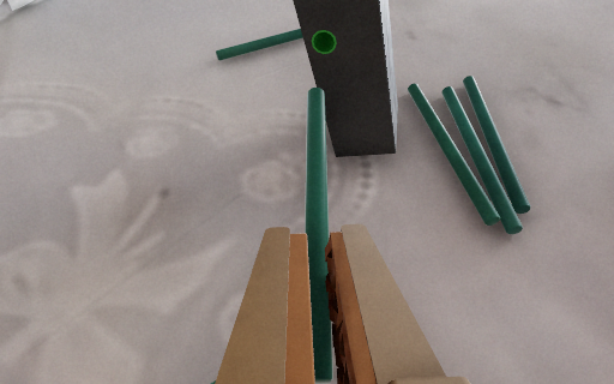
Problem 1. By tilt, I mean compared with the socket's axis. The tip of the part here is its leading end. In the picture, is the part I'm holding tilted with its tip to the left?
Yes
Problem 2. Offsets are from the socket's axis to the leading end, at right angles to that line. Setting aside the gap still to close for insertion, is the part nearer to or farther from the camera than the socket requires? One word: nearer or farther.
farther
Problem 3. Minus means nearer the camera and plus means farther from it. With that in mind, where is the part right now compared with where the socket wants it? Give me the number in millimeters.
+8.3 mm
